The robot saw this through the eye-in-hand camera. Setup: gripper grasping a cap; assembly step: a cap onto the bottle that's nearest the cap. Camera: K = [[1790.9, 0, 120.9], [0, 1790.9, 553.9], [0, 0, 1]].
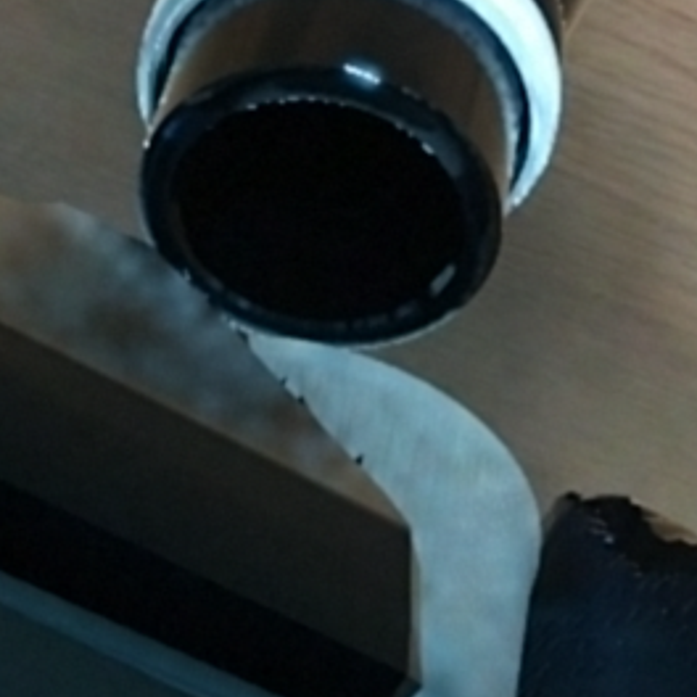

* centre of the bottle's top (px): [315, 222]
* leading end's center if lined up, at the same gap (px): [252, 487]
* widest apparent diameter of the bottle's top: 373 px
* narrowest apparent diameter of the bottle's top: 282 px
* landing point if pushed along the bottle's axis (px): [341, 251]
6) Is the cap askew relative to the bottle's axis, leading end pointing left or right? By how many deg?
right, 1 degree
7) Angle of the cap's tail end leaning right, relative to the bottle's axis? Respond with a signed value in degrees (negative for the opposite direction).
-1
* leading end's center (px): [283, 515]
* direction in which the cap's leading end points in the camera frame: [0.23, -0.77, 0.60]
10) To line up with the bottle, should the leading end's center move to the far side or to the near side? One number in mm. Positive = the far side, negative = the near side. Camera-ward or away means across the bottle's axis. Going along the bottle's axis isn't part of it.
-1.9
